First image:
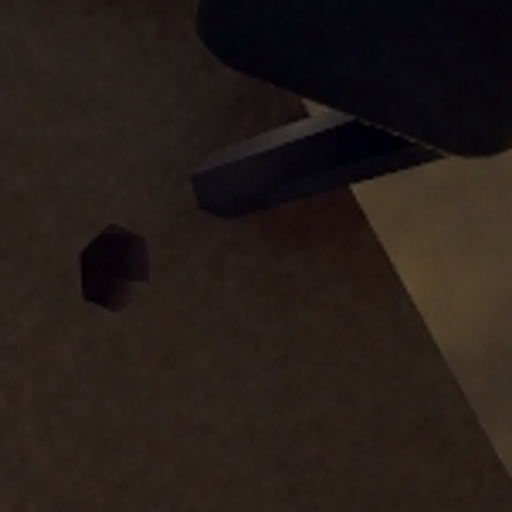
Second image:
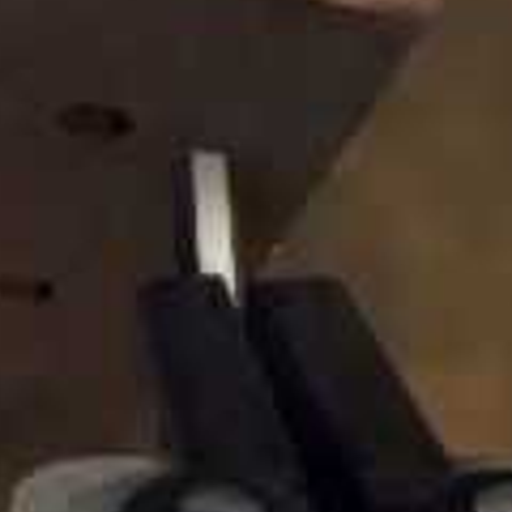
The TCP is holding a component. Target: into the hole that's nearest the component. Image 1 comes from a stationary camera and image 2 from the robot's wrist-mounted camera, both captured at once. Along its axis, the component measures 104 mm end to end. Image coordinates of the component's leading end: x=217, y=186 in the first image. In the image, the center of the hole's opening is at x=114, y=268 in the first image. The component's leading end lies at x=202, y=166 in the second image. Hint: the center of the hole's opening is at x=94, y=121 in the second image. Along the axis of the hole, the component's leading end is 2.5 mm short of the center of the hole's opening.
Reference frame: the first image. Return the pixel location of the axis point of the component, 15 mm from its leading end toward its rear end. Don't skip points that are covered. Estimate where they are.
x=344, y=146
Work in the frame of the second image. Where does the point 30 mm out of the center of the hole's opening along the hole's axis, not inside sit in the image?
x=50, y=455
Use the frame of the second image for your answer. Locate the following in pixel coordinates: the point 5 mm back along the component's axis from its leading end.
x=205, y=214
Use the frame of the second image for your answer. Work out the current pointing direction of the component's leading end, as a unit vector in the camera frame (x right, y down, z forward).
[0.04, -0.80, 0.60]
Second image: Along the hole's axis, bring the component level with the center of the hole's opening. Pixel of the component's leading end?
x=204, y=139
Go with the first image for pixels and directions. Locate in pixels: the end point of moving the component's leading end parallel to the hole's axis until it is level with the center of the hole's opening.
x=197, y=184
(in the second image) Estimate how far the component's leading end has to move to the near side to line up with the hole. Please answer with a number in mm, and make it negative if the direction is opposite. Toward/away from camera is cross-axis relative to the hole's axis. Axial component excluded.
1
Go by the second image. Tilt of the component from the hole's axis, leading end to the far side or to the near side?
Far side
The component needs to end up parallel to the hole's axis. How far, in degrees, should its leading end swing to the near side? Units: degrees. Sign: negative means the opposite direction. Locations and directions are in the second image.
12.1
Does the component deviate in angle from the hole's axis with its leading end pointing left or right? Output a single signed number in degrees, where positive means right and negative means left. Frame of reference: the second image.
-7.8
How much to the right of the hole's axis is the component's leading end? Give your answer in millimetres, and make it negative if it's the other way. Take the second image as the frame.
9
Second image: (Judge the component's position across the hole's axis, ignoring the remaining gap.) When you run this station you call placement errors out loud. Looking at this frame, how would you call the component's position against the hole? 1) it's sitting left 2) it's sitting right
2
